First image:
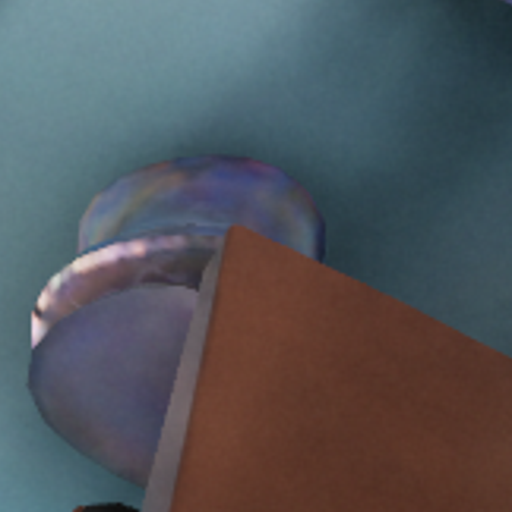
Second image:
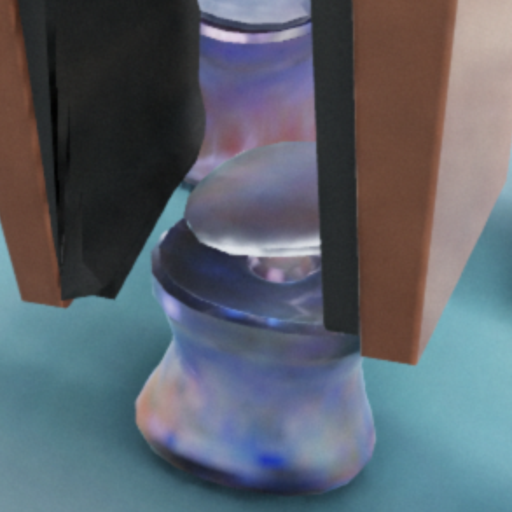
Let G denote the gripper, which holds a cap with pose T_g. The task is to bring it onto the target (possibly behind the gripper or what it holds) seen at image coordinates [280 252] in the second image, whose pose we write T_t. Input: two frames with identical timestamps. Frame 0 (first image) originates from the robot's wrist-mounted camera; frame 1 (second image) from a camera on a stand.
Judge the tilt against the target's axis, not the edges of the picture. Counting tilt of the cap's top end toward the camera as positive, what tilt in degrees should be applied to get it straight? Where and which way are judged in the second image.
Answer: 4.7°
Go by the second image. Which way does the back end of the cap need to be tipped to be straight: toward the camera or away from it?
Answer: The back end needs to be tipped toward the camera.
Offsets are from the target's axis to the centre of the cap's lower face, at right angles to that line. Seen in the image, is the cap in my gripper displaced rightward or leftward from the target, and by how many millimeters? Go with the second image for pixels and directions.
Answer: Rightward, 0.7 mm
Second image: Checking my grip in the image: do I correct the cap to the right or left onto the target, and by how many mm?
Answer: Left, 0.7 mm
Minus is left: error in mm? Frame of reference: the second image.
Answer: 0.7 mm
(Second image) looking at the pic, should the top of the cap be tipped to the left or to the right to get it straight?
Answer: right
